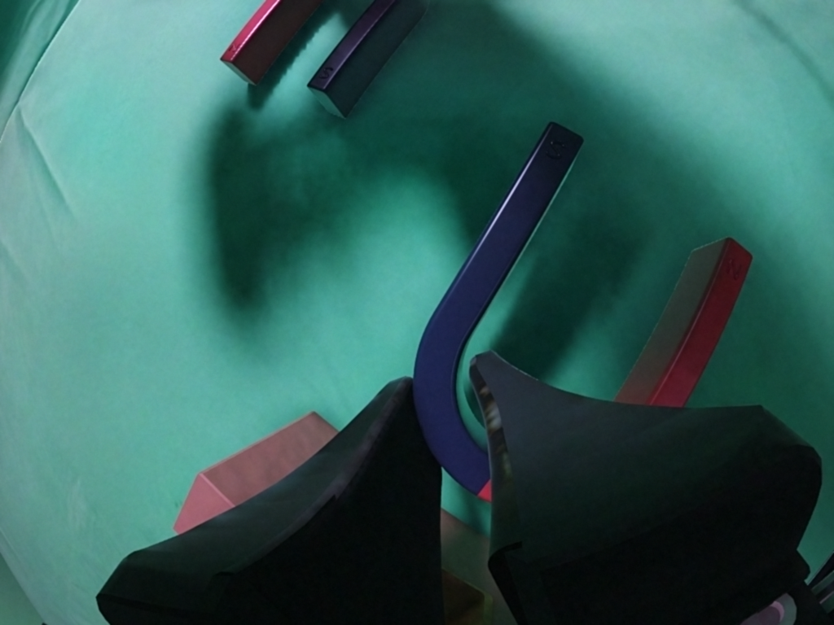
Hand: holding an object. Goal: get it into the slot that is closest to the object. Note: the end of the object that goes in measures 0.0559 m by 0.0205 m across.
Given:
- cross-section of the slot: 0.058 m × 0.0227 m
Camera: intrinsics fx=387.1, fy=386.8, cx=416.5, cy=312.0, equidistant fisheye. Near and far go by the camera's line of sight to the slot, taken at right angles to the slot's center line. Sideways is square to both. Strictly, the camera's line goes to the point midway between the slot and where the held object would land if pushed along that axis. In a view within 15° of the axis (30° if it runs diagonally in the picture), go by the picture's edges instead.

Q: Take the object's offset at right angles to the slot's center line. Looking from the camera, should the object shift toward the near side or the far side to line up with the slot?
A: Near side

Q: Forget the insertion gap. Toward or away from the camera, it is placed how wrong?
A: Too far away from the camera

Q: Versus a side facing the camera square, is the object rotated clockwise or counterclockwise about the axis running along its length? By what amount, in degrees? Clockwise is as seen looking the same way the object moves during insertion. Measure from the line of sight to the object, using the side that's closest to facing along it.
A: 11.5 deg counterclockwise

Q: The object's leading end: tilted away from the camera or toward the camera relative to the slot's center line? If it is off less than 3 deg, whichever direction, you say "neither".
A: neither

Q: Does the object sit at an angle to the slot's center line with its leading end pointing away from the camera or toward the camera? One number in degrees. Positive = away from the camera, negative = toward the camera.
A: -1.3

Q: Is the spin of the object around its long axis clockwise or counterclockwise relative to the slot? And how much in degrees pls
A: 1.0 deg clockwise

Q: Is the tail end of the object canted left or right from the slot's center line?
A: Left
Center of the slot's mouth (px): (392, 566)
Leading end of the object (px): (476, 479)
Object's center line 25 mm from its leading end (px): (536, 393)
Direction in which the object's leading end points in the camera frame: [-0.52, 0.85, 0.07]
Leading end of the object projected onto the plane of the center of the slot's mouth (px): (406, 552)
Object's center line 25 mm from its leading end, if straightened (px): (542, 398)
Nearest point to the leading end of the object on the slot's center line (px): (467, 490)
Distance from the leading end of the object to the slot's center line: 8.7 mm
